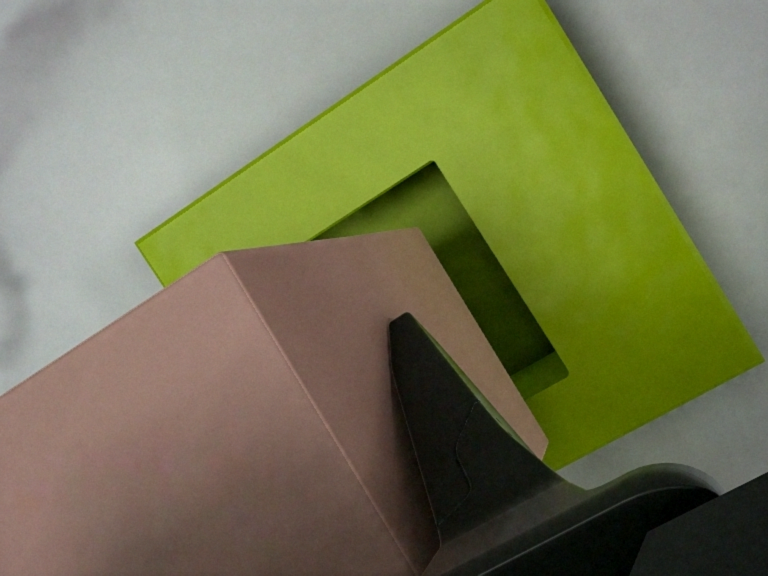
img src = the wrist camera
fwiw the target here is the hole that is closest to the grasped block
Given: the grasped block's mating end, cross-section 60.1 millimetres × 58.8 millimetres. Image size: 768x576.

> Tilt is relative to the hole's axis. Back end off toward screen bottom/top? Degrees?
Toward screen top, 6°
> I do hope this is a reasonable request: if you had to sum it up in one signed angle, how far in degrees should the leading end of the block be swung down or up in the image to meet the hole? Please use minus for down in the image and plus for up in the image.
+6°
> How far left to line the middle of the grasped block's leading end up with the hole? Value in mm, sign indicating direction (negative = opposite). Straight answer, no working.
-3
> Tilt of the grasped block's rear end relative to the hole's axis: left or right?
left
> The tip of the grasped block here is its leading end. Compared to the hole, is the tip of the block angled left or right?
Right.
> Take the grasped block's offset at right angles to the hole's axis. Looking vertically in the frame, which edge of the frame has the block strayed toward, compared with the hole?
The bottom edge
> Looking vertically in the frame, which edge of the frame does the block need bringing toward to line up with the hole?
The top edge
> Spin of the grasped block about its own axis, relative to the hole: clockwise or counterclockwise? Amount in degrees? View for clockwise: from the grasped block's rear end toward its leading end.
0 degrees
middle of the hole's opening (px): [393, 332]
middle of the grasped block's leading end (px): [378, 394]
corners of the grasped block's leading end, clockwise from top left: [221, 350], [419, 224], [550, 442], [339, 553]
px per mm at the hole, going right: 4.1
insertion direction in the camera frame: [0.17, -0.19, 0.97]
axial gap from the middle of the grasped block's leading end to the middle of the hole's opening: 5 mm
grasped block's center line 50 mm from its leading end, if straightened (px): [330, 476]
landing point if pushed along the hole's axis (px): [382, 387]
